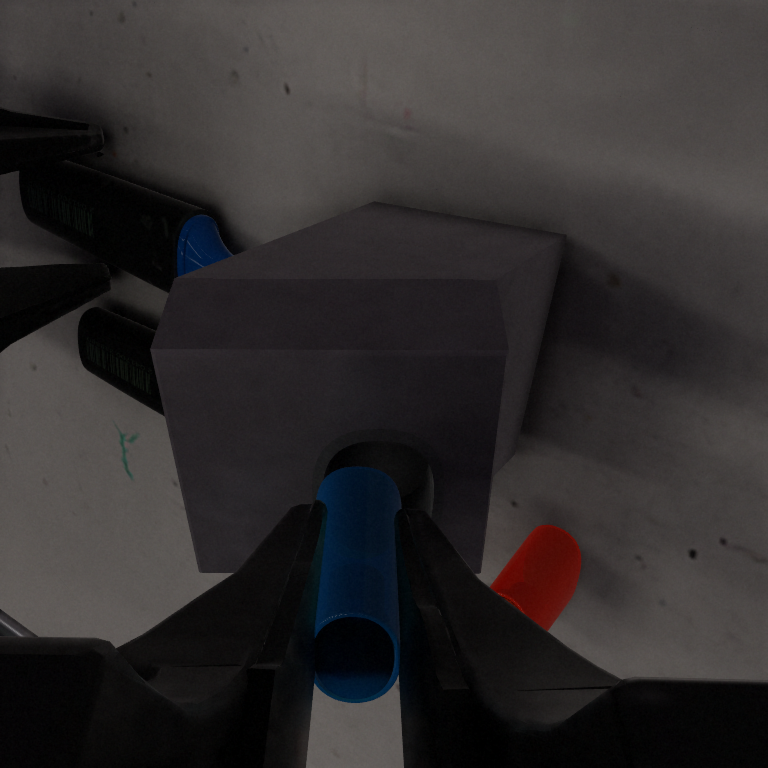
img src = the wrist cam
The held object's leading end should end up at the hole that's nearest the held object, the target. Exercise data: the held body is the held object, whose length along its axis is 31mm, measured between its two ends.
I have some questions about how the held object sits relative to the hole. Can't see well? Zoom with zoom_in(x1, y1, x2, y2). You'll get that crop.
zoom_in(180, 350, 530, 700)
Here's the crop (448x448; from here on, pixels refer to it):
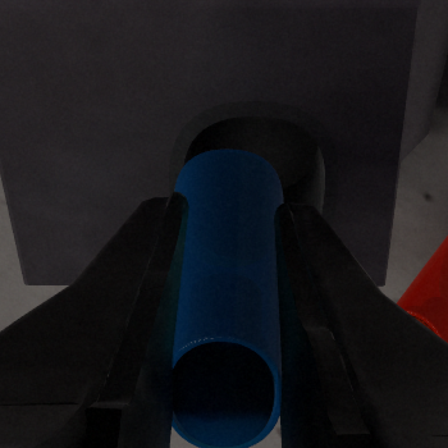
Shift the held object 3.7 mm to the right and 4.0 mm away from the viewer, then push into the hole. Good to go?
Yes. It's already straight, so go ahead.
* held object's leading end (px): (228, 212)
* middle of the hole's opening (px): (253, 192)
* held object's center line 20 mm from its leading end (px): (224, 326)
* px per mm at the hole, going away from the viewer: 4.3
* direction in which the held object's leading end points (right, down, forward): [0.00, -0.64, 0.77]
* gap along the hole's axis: 7.6 mm
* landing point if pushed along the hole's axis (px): (229, 174)
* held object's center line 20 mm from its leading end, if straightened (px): (225, 327)
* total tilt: 0 deg
